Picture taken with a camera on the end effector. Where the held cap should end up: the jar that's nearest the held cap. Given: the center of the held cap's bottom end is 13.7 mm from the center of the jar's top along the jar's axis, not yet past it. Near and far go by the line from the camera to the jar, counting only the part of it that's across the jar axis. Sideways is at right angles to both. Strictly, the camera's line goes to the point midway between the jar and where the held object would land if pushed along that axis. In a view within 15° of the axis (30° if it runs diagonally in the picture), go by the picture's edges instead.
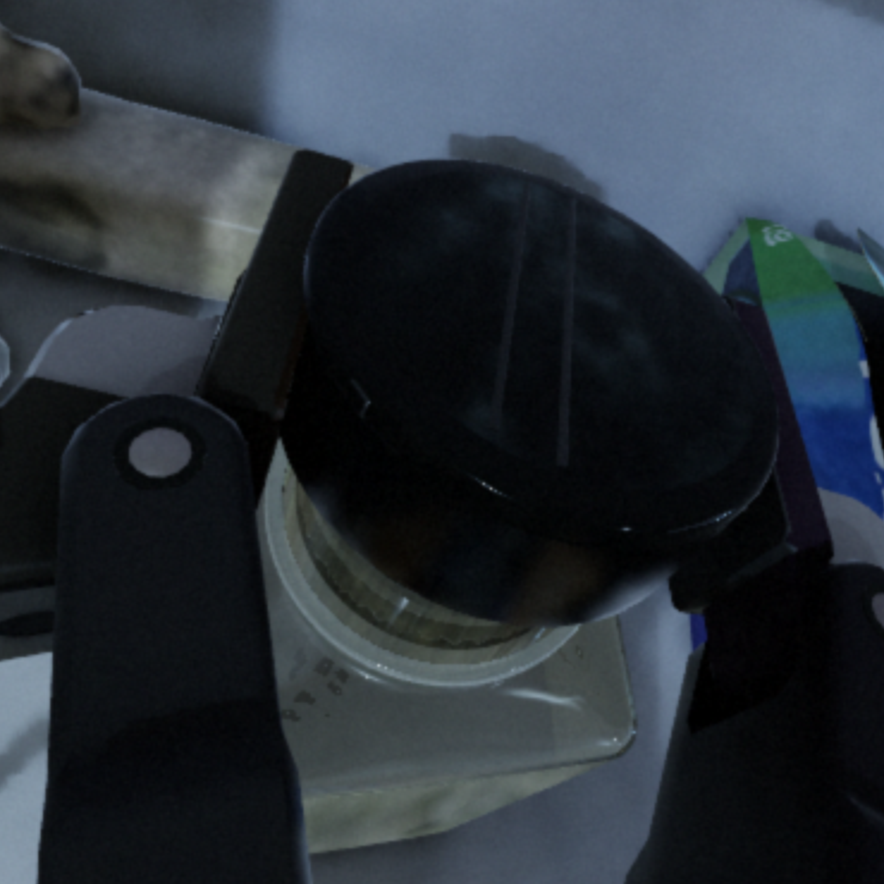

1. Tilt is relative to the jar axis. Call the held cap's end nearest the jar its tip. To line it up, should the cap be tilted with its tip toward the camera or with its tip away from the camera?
Tilt it 8.4° with its tip away from the camera.
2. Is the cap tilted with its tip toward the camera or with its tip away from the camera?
It's tilted 8.4° with its tip toward the camera.
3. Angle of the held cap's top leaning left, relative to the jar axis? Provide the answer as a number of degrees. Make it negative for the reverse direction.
-1.4
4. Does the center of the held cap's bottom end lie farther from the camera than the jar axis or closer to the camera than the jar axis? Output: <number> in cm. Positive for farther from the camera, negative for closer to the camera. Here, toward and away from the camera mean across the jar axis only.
-0.4
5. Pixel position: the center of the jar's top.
[478, 446]
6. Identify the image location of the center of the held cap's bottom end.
[499, 414]
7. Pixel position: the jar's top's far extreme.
[539, 338]
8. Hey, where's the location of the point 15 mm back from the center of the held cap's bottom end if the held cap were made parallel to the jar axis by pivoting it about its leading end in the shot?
[540, 342]
